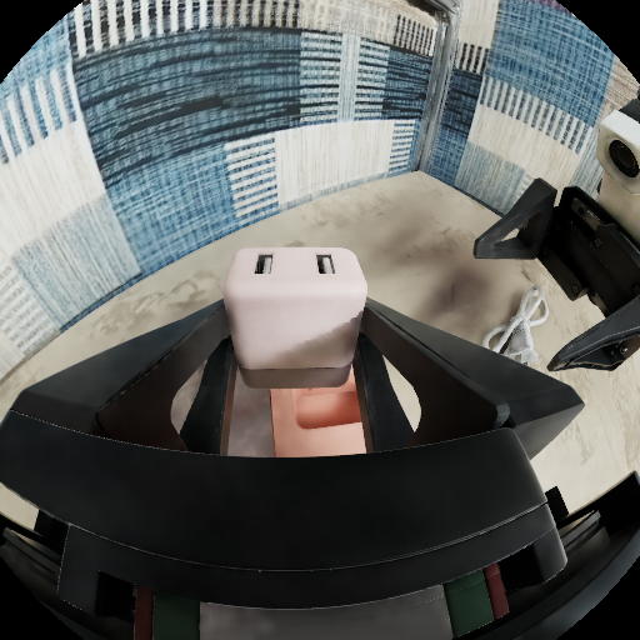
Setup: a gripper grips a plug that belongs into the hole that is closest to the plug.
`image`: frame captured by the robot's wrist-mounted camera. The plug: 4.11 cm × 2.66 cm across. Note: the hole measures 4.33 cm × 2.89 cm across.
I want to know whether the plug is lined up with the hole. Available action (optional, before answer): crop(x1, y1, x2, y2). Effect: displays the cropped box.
crop(170, 230, 410, 470)
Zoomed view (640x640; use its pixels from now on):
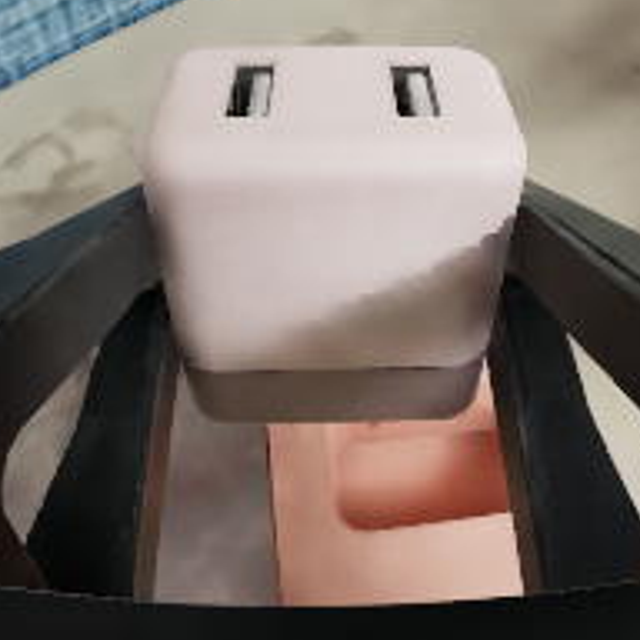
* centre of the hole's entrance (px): (439, 452)
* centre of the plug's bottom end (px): (334, 418)
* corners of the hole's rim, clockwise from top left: (323, 398), (527, 375), (559, 504), (338, 535)
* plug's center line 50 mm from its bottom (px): (332, 173)
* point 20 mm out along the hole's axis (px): (450, 413)
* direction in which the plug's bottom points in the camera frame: [-0.06, 0.75, 0.65]
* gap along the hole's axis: 23.6 mm
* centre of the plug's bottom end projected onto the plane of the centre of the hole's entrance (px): (337, 464)
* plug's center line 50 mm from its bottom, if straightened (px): (322, 238)
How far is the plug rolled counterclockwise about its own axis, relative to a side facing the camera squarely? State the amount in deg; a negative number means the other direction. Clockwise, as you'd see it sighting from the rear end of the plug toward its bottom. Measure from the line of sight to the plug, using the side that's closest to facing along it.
1
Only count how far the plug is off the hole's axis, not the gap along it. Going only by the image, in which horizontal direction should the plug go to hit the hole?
Rightward
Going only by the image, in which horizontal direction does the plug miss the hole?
Leftward
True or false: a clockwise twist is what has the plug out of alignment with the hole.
True
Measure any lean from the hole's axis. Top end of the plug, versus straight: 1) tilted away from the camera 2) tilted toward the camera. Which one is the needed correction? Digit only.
2
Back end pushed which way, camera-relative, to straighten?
Toward the camera.
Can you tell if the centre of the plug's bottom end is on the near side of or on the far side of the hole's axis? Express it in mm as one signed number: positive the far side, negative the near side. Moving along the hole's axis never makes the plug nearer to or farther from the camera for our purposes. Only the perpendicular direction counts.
-5.0
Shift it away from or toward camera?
Away
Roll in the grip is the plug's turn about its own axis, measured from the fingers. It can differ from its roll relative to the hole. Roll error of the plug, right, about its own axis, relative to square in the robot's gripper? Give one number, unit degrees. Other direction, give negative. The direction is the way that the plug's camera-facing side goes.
1
